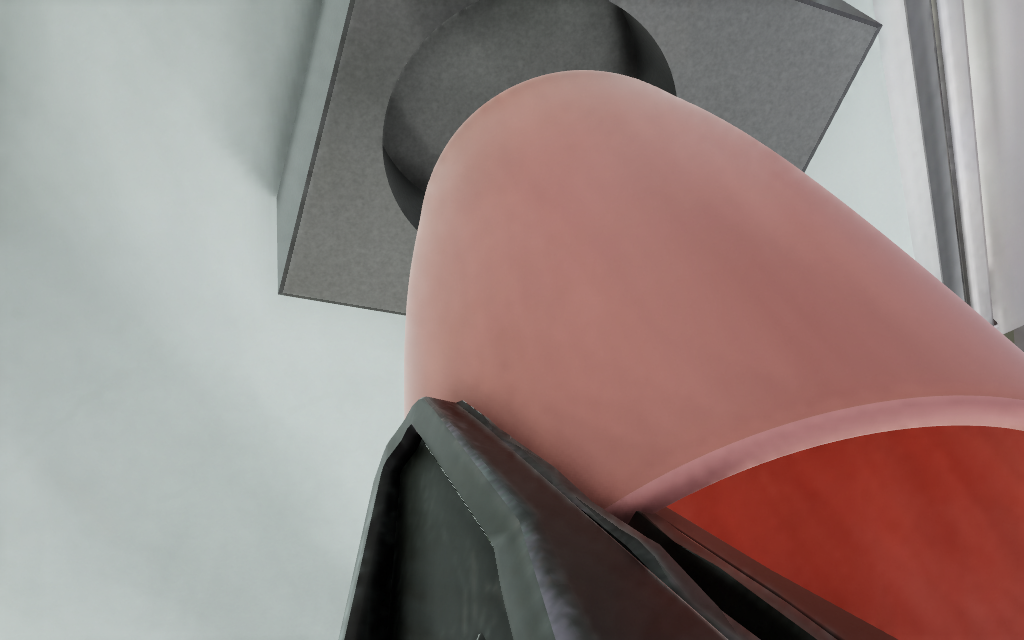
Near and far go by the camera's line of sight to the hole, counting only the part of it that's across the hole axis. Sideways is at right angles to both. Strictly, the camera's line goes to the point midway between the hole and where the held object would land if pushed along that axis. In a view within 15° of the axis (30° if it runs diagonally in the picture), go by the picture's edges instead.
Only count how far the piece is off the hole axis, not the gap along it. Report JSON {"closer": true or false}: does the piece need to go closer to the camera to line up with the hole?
{"closer": false}

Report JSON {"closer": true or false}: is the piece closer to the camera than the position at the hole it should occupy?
{"closer": true}
